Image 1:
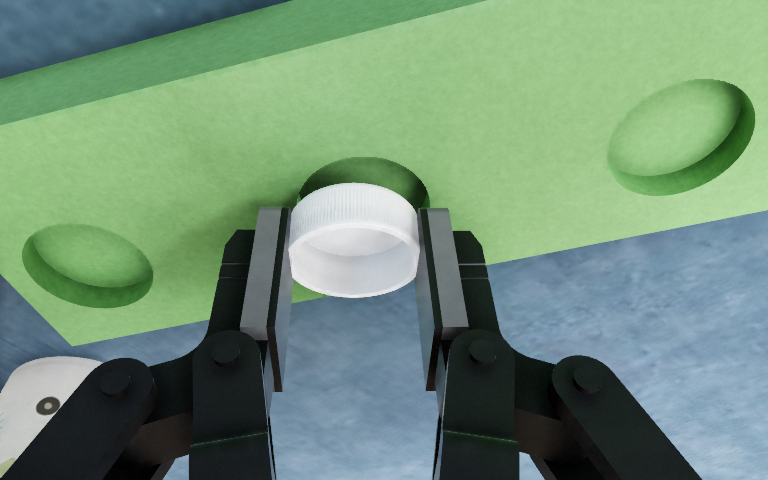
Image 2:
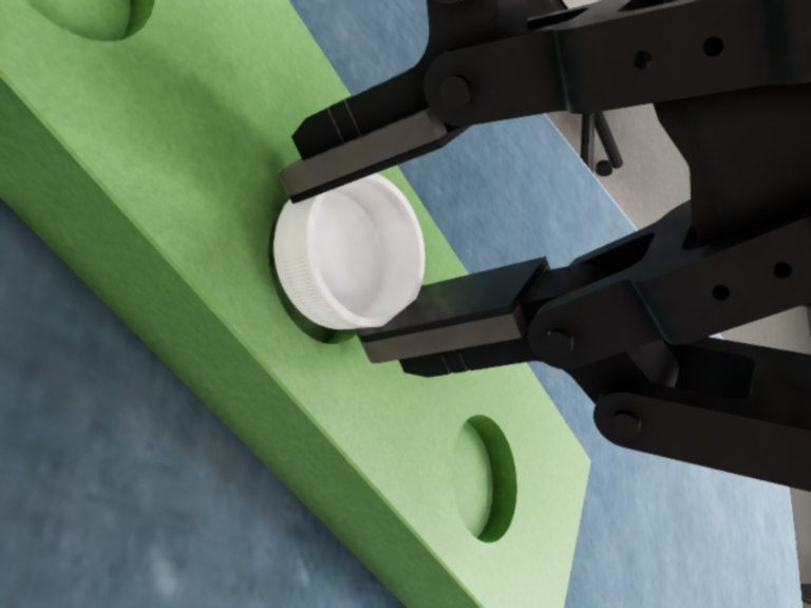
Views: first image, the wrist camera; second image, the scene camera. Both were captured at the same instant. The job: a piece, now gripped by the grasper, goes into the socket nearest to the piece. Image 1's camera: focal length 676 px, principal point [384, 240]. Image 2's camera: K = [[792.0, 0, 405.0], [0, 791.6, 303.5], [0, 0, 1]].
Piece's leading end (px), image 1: [354, 218]
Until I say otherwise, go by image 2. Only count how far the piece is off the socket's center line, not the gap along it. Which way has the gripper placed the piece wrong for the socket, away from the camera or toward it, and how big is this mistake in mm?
Toward the camera, 1 mm.
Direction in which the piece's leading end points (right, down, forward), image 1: [-0.03, -0.83, 0.56]
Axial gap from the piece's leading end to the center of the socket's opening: 3 mm
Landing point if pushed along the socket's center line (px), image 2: [318, 259]
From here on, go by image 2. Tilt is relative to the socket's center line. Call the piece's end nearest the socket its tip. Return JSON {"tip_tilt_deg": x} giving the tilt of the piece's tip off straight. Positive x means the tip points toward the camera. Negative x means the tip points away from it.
{"tip_tilt_deg": -11}
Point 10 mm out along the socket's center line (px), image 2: [359, 258]
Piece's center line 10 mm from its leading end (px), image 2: [359, 249]
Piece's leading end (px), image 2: [329, 256]
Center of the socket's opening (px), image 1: [363, 209]
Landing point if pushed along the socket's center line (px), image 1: [354, 210]
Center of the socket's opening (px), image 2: [324, 268]
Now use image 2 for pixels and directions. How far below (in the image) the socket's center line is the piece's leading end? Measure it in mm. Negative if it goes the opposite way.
-2
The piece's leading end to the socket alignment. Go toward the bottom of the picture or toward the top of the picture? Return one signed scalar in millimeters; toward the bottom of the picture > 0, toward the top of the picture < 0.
+2
